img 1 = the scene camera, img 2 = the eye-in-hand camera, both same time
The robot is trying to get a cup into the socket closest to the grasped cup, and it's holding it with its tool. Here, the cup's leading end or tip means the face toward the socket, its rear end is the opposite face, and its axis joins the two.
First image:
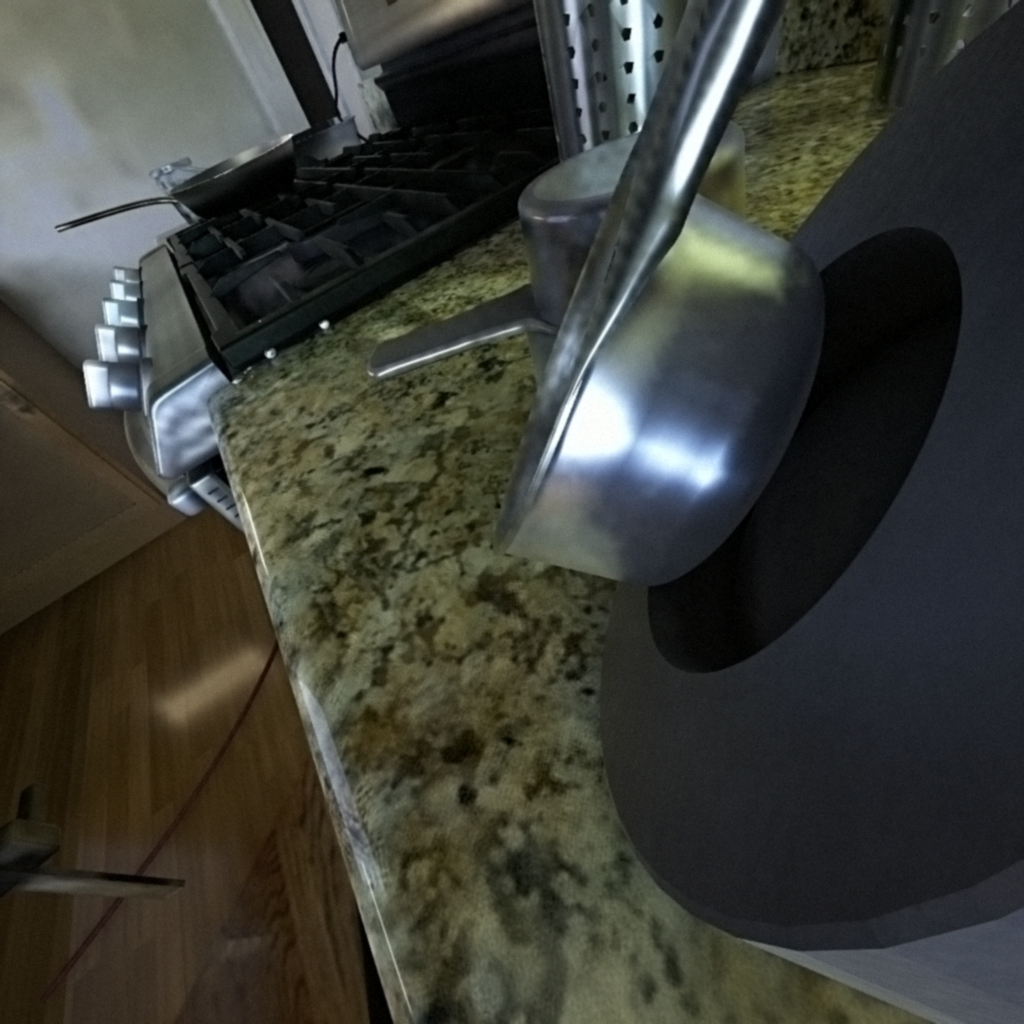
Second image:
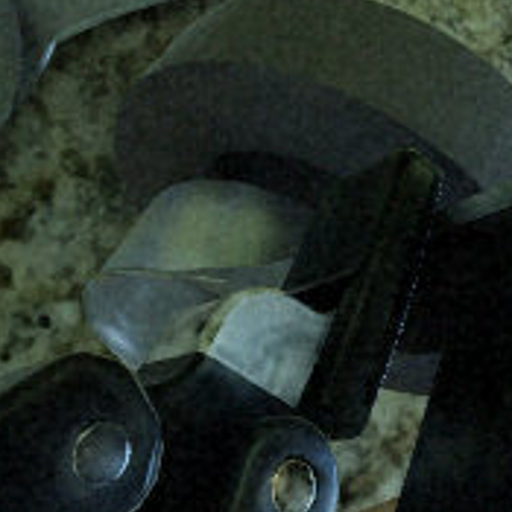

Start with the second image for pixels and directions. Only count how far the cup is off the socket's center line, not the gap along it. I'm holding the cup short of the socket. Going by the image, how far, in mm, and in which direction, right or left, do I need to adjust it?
8 mm, right

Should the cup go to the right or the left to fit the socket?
It should go to the right.

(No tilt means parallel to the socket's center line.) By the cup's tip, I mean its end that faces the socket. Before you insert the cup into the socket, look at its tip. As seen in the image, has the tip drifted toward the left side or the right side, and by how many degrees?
The left side, 7.3 degrees

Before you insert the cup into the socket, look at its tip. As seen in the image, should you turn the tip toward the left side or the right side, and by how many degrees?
The right side, 7.3 degrees
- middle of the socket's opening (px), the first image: [744, 464]
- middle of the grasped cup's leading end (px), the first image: [697, 431]
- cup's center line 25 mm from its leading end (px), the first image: [555, 380]
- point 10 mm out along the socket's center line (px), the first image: [681, 440]
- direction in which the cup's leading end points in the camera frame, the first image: [0.95, 0.32, 0.08]
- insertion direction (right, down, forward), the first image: [0.93, 0.37, -0.03]
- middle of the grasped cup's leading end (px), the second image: [264, 255]
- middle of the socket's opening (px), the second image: [310, 252]
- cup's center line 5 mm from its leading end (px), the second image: [255, 274]
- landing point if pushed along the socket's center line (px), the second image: [277, 234]
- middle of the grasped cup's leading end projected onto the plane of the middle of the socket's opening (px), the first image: [733, 445]
